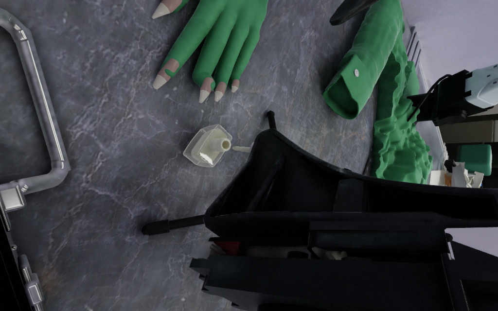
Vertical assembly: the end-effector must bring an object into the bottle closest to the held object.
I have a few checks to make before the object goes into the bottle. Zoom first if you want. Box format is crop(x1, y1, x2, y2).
crop(200, 100, 300, 200)
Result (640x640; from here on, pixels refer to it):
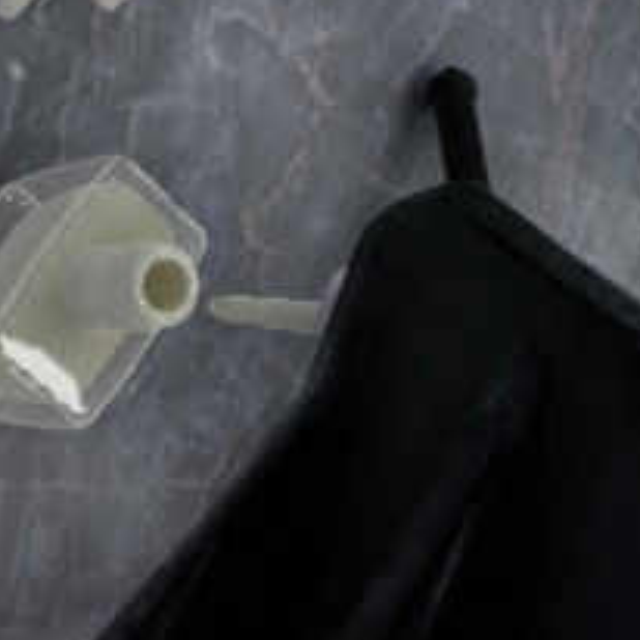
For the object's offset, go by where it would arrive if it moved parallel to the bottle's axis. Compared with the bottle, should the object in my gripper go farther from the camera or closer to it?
It should go closer to the camera.
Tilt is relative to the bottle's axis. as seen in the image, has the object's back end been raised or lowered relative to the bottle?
it's been lowered.
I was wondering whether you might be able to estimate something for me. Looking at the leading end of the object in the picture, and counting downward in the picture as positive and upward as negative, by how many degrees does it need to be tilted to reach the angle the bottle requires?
+6°
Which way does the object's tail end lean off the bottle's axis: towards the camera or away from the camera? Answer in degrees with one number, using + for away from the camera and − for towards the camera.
0
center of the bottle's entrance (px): (166, 285)
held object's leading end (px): (216, 306)
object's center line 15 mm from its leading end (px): (295, 315)
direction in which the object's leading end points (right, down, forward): [-0.67, -0.10, 0.73]
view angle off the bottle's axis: 37°
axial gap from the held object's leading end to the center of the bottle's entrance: 7.4 mm
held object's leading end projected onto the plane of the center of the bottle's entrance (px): (180, 308)
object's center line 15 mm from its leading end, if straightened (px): (294, 301)
